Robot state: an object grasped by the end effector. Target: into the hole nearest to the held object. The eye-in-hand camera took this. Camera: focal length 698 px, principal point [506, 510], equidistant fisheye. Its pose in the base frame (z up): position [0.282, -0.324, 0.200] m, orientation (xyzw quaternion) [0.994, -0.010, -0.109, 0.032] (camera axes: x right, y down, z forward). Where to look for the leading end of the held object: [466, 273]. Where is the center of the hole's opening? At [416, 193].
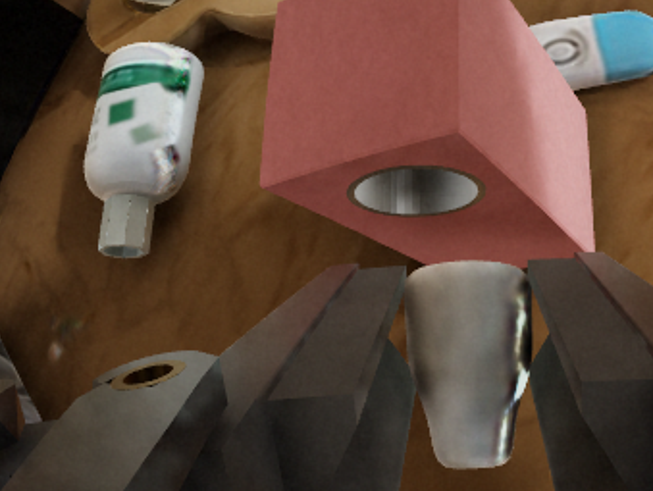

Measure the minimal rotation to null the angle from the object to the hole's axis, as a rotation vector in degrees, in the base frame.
[-2, 0, 1]
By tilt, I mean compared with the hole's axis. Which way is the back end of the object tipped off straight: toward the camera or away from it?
The back end is tipped away from the camera.
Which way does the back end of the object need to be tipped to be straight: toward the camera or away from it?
The back end needs to be tipped toward the camera.
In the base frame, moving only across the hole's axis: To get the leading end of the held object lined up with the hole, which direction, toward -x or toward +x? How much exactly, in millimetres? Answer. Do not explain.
-x, 9.5 mm
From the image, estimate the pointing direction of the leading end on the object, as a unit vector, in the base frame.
[0.01, 1.00, 0.04]
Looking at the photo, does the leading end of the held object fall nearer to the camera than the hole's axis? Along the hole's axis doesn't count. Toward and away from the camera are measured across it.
Yes
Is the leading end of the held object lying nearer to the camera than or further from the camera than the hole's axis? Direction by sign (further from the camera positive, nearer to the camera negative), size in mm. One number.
-6.3
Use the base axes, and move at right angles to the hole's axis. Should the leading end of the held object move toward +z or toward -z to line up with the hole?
-z
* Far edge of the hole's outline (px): [418, 214]
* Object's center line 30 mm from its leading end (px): [471, 466]
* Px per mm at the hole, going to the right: 6.0
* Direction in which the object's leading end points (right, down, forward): [-0.02, -0.99, -0.10]
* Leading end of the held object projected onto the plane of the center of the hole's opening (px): [465, 177]
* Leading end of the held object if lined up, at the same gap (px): [416, 285]
